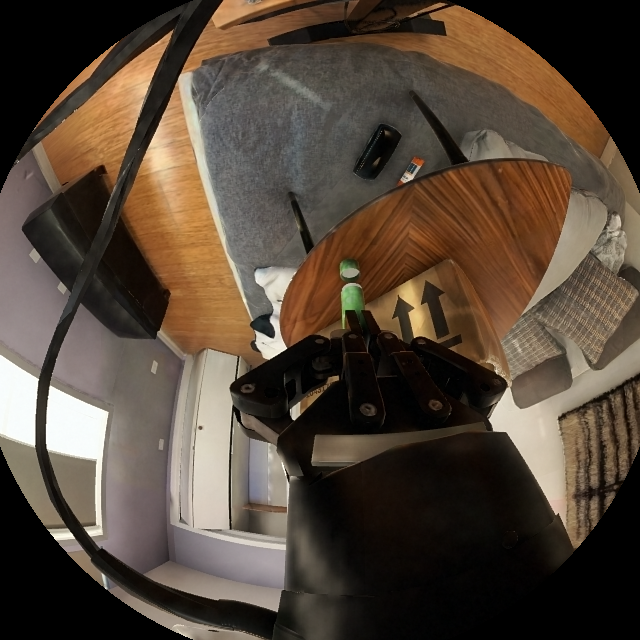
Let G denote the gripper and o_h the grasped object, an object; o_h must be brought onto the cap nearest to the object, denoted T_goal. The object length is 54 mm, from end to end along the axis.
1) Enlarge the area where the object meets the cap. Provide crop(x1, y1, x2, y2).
crop(300, 230, 400, 330)
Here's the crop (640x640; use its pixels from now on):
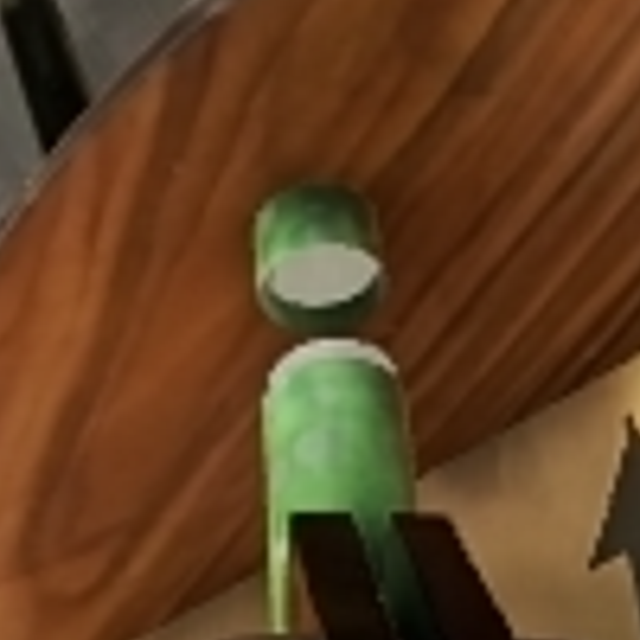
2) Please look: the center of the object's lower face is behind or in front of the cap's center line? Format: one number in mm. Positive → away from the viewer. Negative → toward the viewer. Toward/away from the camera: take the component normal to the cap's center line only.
-7.5
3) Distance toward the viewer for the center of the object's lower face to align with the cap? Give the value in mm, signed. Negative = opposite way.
-7.5
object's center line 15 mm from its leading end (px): (341, 469)
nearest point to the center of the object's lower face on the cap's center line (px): (337, 410)
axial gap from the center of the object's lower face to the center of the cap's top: 26.5 mm
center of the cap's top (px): (320, 266)
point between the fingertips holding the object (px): (355, 585)
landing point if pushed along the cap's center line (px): (314, 230)
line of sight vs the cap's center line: 46 degrees
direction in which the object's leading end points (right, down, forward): [0.00, -0.85, 0.53]
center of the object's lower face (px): (331, 374)
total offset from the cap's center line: 7.5 mm
